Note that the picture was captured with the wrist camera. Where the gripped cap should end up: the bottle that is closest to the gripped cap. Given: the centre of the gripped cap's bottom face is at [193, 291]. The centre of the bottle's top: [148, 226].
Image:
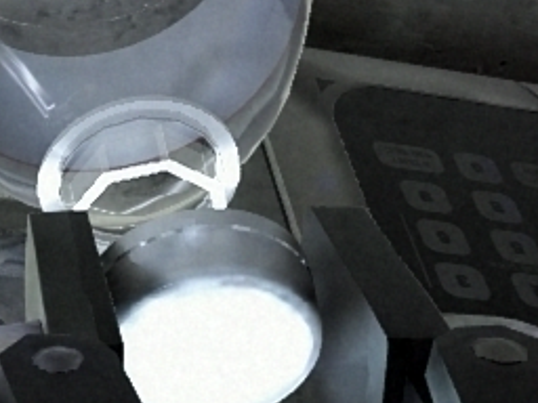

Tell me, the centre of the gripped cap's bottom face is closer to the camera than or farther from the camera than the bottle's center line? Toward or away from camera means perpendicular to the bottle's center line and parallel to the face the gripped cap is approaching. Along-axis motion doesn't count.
Closer
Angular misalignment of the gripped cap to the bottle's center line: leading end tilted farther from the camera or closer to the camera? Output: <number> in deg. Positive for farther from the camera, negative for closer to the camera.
0
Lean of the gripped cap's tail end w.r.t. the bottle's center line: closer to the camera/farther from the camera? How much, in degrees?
0 degrees
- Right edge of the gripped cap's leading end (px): [309, 266]
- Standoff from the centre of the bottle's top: 20 mm
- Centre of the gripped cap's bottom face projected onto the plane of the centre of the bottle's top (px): [167, 186]
